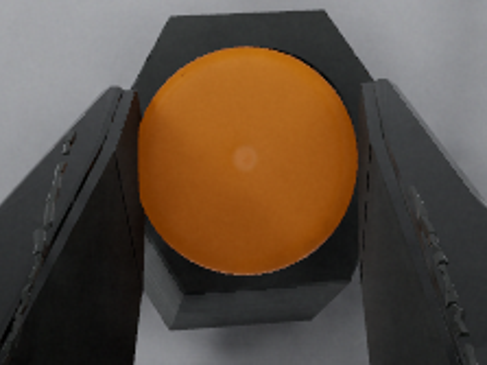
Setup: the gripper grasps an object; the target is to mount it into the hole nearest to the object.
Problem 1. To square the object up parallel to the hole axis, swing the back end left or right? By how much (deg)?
8 degrees right

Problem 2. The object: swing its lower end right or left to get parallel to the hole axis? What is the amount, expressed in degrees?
8 degrees left

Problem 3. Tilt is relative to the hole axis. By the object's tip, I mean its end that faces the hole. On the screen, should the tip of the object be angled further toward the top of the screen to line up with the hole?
No

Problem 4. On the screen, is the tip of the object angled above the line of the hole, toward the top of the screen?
Yes

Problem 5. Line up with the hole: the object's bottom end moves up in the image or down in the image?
Up

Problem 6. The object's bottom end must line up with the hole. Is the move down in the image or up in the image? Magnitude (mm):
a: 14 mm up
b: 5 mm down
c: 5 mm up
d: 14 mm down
c
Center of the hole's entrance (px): (257,144)
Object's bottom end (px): (250,162)
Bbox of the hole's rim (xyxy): [155, 46, 357, 248]
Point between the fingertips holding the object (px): (244,70)
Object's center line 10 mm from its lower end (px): (245,158)
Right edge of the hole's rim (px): (357,147)
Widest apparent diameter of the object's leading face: 218 px
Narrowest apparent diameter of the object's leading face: 211 px
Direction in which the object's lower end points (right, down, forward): [0.00, 0.24, 0.97]
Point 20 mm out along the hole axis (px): (278,97)

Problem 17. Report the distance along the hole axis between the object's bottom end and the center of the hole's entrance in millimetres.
Hard to tell from nearly end-on: probably 1 to 19 mm. A side view would help.
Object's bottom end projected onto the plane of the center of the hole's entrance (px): (237,192)
